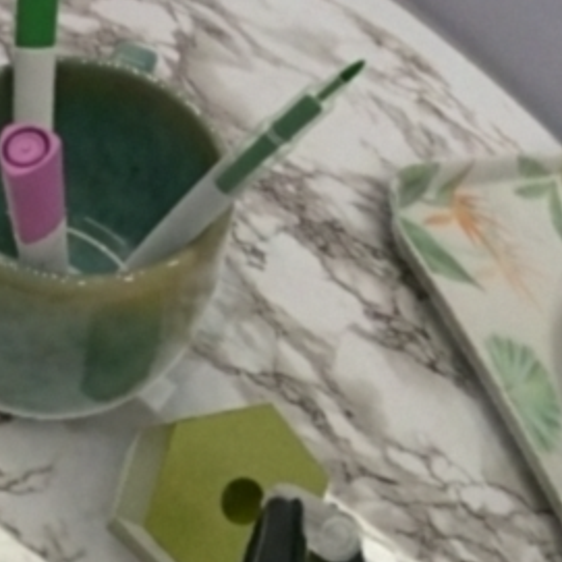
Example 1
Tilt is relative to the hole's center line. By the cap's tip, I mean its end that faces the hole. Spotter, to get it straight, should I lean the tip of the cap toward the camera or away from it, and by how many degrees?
Toward the camera, 13°
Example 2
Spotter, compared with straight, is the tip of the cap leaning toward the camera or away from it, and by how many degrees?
Away from the camera, 13°
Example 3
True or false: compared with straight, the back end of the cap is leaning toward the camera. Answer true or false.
true
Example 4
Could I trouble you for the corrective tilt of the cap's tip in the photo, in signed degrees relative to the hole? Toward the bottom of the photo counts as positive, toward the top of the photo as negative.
+6°
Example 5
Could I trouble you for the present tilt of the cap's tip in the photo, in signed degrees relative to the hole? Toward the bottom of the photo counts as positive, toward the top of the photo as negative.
-6°
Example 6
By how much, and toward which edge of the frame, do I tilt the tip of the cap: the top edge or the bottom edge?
6° toward the bottom edge
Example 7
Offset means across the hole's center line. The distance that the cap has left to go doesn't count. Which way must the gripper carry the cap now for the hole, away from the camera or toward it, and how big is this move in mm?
Away from the camera, 4.9 mm.
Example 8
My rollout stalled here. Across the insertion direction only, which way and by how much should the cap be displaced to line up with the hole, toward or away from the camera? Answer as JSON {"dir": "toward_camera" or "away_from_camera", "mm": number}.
{"dir": "away_from_camera", "mm": 4.9}
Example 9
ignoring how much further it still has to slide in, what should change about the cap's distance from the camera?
make it farther
